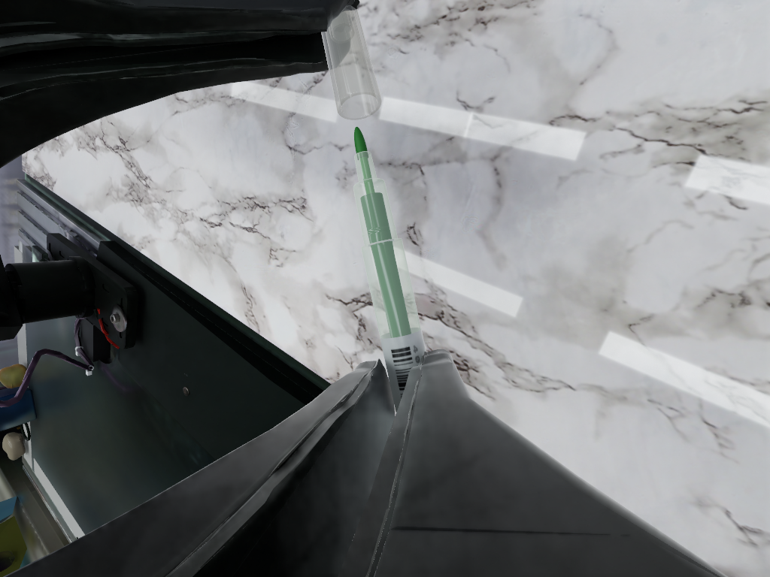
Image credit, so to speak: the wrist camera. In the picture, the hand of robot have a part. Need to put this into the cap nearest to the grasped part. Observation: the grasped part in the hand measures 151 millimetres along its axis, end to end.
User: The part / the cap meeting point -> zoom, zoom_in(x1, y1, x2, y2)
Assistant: zoom_in(270, 70, 470, 270)
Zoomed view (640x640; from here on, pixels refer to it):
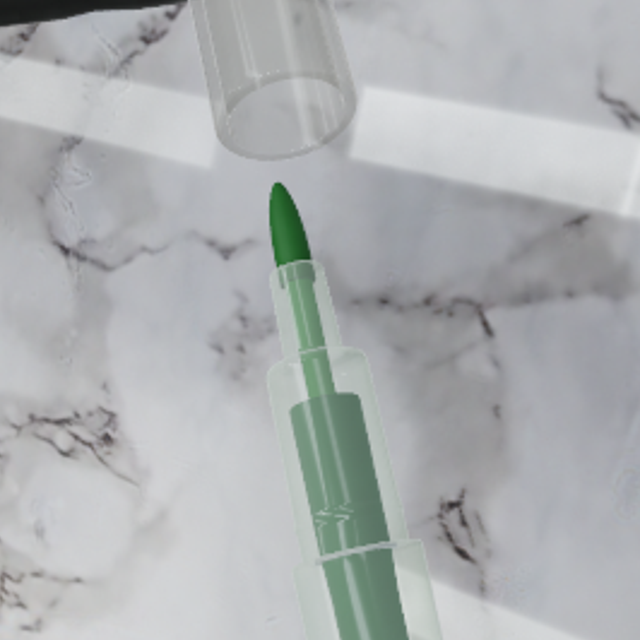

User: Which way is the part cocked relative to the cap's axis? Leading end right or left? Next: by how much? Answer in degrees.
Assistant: Right, 1°

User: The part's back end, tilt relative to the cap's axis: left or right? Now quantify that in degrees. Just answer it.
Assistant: Left, 1°

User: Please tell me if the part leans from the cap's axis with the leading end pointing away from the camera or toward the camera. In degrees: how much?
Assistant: Toward, 9°

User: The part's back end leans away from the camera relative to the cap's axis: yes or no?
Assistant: Yes

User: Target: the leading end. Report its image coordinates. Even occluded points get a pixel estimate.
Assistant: x=276, y=182

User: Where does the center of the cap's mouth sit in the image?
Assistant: x=287, y=117

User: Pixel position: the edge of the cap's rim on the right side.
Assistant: x=344, y=103

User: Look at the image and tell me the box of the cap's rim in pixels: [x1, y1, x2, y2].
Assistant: [228, 79, 344, 153]

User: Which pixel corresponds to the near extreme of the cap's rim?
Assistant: x=278, y=81

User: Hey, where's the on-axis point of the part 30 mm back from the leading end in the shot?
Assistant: x=365, y=595

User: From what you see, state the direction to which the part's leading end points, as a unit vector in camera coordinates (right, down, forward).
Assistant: [-0.21, -0.98, -0.04]

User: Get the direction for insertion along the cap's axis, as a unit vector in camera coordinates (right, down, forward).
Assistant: [-0.23, -0.97, 0.12]

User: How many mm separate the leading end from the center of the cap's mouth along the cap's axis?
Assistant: 4.6 mm

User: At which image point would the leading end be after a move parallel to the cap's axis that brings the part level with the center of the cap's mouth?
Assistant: x=263, y=123

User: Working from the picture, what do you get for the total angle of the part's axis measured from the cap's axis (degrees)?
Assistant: 9°
